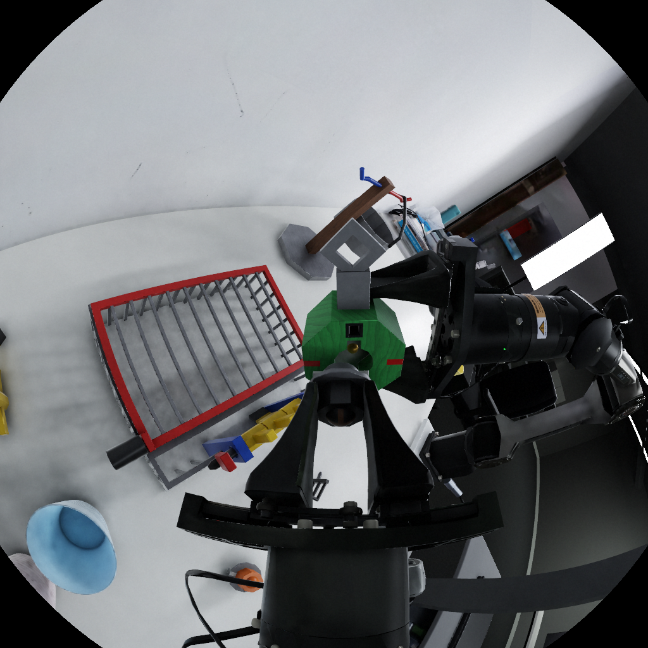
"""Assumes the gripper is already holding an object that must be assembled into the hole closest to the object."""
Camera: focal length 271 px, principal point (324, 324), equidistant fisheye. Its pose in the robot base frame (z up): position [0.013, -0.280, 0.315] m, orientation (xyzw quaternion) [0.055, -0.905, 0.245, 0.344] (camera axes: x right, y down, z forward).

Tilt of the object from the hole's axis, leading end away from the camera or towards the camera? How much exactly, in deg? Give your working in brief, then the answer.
Leading end at (340, 372)
30 mm back along its center line: (340, 413)
If it were straight, that would be at (340, 410)
The difference has a component of 3.1 px away from the camera
At about 1.06 px/mm, that's 3.1 / 1.06 = 2.9 mm
Its back end leans asin(2.9 / 30) = 6° that way, so its leading end points towards the camera
Final answer: 6 degrees towards
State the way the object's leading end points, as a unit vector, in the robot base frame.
[-0.32, -0.93, -0.21]
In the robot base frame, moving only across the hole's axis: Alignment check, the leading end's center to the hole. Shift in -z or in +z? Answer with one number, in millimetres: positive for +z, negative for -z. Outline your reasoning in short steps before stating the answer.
Move right ≈ 8.6 mm, along [-0.70, 0.07, 0.72]
Move away from the camera ≈ -2.0 mm, along [-0.61, 0.46, -0.64]
z: 8.6 × 0.72 + -2.0 × -0.64 = 7.5 mm
Final answer: 7.5
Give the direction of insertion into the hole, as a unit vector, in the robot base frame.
[-0.37, -0.89, -0.28]
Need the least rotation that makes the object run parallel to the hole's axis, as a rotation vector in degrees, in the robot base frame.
[4, -1, -4]
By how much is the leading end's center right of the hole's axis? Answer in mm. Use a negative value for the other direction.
-8.6
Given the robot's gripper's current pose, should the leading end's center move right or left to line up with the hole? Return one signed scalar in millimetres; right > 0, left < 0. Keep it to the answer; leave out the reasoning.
8.6
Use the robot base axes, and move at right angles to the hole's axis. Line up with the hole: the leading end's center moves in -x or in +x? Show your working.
Move right ≈ 8.6 mm, along [-0.70, 0.07, 0.72]
Move away from the camera ≈ -2.0 mm, along [-0.61, 0.46, -0.64]
x: 8.6 × -0.7 + -2.0 × -0.61 = -4.8 mm
Final answer: -x
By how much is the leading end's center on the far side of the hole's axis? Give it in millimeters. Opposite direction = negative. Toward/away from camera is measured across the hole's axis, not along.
2.0
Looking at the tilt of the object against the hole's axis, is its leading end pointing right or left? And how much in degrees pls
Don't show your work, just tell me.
0 degrees
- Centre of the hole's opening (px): (353, 362)
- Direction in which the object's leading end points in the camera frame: [0.04, -0.64, 0.77]
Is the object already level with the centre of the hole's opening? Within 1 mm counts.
No
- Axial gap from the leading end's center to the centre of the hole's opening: 7.0 mm
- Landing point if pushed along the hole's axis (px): (340, 365)
